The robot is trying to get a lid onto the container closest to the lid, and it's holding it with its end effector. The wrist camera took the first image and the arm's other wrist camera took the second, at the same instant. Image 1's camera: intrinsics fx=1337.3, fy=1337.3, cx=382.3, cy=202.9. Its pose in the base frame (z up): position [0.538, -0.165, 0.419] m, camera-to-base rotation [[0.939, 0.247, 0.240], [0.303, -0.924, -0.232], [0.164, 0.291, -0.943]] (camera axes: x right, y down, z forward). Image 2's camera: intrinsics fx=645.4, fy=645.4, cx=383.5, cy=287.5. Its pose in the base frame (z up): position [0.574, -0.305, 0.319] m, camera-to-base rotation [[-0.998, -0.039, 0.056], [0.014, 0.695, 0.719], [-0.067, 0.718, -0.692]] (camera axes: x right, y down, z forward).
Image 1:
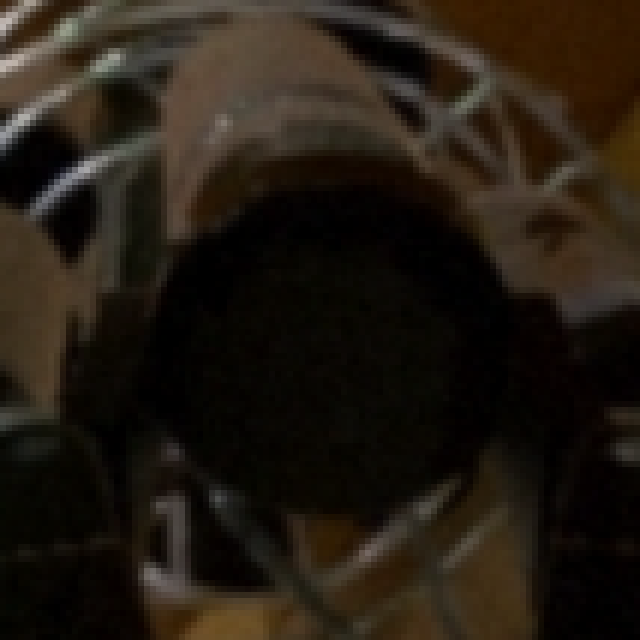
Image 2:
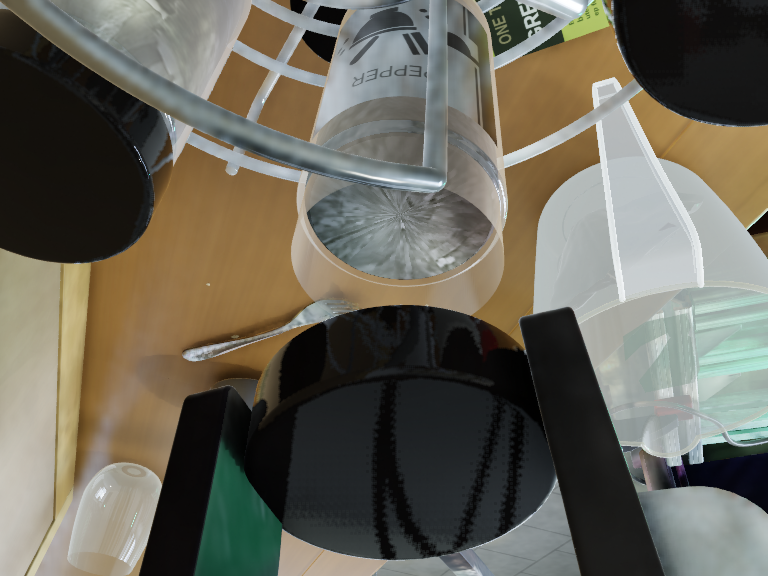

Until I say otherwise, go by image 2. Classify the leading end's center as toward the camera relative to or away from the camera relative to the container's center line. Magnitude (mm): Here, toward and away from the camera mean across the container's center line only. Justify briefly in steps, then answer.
Image 2: leading end at (399, 412), container at (400, 216)
Image 1: leading end at (333, 315), container at (305, 220)
Let g be the gap along the axis, d the offset away from image 2's camera, and s the offset to the right in image 2
s ≈ 2.2 mm
In image 2 it looks 30.3 mm out along the axis: 0.64 g + 0.77 d - 0.01 s = 30.3
In image 1 it looks 12.4 mm out along the axis: 0.32 g - 0.74 d - 0.59 s = 12.4
Solving: g = 45.8 mm, d = 1.3 mm
So: away, 1.3 mm
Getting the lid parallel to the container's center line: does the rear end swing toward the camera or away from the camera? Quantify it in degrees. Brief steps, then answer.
Leading end at (399, 412)
10 mm back along its center line: (402, 467)
If it were straight, that would be at (396, 471)
The difference has a component of 4.3 px toward the camera
At about 3.41 px/mm, that's 4.3 / 3.41 = 1.3 mm
Its rear end leans asin(1.3 / 10) = 7° that way, so its leading end points away from the camera
So: away, 7°
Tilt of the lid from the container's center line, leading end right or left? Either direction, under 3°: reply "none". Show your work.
Leading end at (399, 412)
10 mm back along its center line: (402, 467)
If it were straight, that would be at (396, 471)
The difference has a component of 5.6 px right
At about 6.94 px/mm, that's 5.6 / 6.94 = 0.8 mm
Its rear end leans asin(0.8 / 10) = 5° that way, so its leading end points left
So: left
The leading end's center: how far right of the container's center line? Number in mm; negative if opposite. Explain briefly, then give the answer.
Leading end at (399, 412), container at (400, 216)
Gap along the axis ≈ 45.7 mm
Pushed straight on, it lands at (410, 222)
Its miss has a component of 10.6 px right
Scale that way ≈ 4.91 px/mm
Offset = 10.6 / 4.91 = 2.2 mm
So: +2.2
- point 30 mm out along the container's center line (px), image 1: (329, 286)
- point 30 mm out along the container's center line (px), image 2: (391, 329)
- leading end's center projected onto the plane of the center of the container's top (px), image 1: (295, 208)
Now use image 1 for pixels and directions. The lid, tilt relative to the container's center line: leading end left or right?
right
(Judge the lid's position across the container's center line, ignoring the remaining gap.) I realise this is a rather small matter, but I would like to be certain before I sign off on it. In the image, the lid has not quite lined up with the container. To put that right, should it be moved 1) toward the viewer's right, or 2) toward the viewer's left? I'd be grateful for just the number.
1
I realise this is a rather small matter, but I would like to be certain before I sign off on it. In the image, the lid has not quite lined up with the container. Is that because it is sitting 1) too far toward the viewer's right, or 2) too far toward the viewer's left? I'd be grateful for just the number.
2
